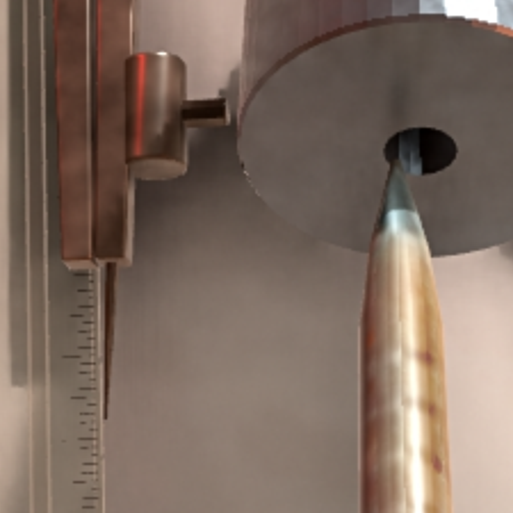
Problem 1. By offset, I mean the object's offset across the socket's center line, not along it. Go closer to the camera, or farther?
Farther.
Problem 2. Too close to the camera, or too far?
Too close.
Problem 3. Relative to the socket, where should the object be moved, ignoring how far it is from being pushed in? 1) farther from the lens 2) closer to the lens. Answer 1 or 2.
1
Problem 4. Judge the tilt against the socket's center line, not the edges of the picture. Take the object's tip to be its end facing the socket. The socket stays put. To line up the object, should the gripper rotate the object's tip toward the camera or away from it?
Rotate the tip 8° toward the camera.
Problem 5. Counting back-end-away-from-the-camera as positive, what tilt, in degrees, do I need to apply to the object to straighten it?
8 degrees
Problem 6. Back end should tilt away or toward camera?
away
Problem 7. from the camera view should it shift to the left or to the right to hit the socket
to the right
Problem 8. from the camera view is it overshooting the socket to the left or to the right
to the left
